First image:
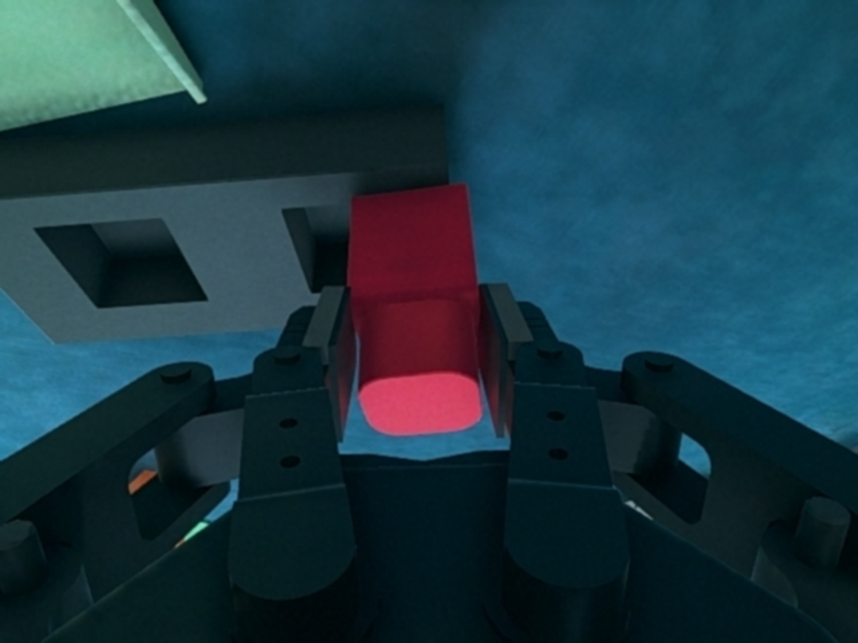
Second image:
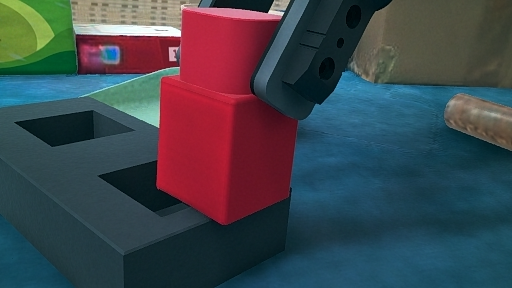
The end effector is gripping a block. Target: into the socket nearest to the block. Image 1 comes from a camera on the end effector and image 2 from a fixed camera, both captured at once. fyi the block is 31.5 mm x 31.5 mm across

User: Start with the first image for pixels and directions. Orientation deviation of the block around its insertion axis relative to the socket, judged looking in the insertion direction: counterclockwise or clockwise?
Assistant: counterclockwise
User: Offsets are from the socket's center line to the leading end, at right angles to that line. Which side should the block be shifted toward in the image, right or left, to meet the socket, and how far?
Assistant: Left, 16.7 mm
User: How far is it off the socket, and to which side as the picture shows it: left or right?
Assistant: 16.7 mm to the right
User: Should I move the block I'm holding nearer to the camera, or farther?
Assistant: I should move it farther.
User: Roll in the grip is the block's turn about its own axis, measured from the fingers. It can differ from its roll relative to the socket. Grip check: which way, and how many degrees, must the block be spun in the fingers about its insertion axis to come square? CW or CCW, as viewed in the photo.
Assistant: CW 7°
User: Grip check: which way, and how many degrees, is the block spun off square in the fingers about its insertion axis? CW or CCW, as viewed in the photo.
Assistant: CCW 7°
